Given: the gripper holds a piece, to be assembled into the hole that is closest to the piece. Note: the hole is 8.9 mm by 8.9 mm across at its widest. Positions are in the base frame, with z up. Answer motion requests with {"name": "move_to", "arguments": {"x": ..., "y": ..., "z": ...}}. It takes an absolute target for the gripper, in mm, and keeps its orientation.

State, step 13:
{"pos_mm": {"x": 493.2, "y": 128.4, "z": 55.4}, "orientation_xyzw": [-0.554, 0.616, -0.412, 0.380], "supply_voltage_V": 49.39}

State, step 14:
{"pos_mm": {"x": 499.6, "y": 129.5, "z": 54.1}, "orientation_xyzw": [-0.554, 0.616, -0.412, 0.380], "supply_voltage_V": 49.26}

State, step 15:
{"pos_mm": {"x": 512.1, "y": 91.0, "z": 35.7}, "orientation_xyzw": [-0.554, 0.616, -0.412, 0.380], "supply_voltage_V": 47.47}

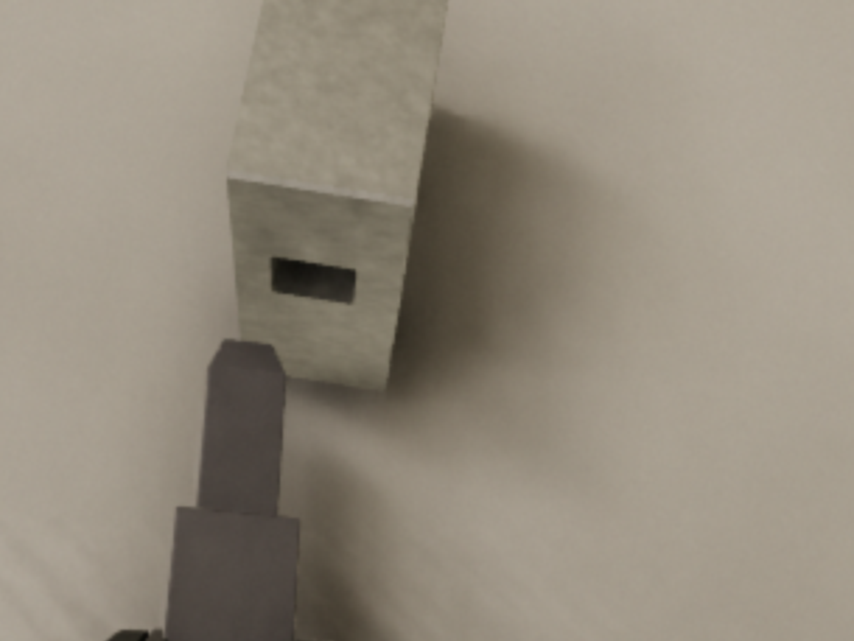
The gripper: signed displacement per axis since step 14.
{"x": 12.5, "y": -38.5, "z": -18.4}
